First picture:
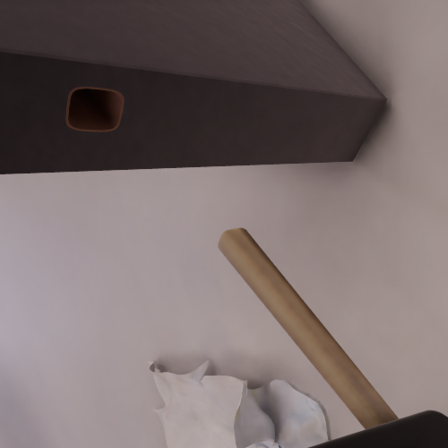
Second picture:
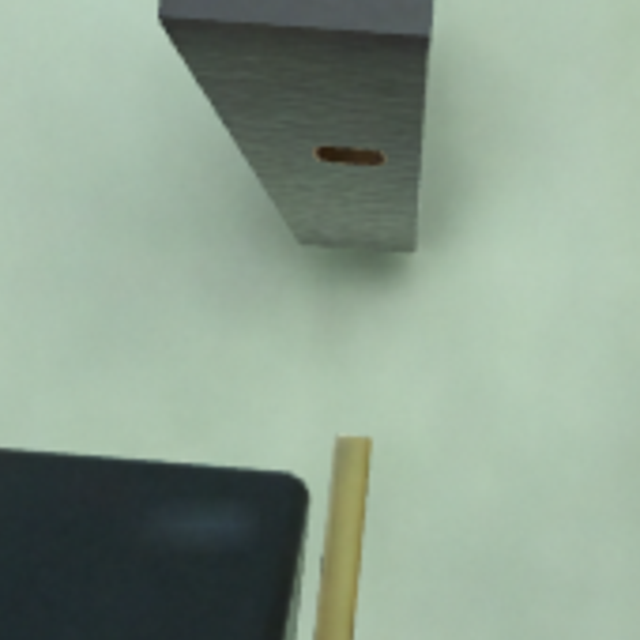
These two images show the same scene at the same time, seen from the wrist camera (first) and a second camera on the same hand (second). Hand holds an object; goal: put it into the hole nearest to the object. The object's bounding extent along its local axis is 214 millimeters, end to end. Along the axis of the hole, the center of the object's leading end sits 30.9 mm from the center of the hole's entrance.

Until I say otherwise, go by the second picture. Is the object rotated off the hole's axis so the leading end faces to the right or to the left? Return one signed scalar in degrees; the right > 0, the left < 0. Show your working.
Leading end at (353, 435)
10 mm back along its center line: (344, 527)
If it were straight, that would be at (346, 527)
The difference has a component of 1.8 px to the left
At about 9.11 px/mm, that's 1.8 / 9.11 = 0.2 mm
Its back end leans asin(0.2 / 10) = 1° that way, so its leading end points to the right
=> 1
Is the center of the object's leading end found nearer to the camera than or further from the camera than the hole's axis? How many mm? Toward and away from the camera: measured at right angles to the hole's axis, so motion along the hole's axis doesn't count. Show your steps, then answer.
The second picture: leading end at (353, 435), hole at (350, 156)
The first picture: leading end at (230, 237), hole at (95, 110)
Let g be the gap along the axis, d the offset away from the second picture's camera, and s the offset to the right in the second picture
s ≈ 2.8 mm
In the second picture it looks 30.8 mm out along the axis: 0.97 g + 0.23 d = 30.8
In the first picture it looks 4.1 mm across the axis (right is positive): 0.77 d + 0.64 s = 4.1
Solving: g = 31.0 mm, d = 3.0 mm
=> further, 3.0 mm
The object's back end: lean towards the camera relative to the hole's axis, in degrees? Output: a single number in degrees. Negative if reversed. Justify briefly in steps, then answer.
If it were straight, the object would be seen about 91° from end-on
It's seen about 93° from end-on
Its back end leans 93 - 91 = 2° further from the camera, so its leading end points nearer to the camera
=> -2
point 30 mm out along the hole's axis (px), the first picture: (204, 247)
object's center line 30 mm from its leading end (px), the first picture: (351, 385)
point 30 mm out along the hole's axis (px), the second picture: (328, 425)
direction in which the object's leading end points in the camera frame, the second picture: [0.09, -0.99, 0.12]
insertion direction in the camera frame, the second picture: [0.07, -0.99, 0.14]
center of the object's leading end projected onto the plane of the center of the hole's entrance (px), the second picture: (374, 164)
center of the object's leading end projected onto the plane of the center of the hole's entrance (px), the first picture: (118, 97)
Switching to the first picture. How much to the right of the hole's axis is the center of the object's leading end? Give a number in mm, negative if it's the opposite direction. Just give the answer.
4.1
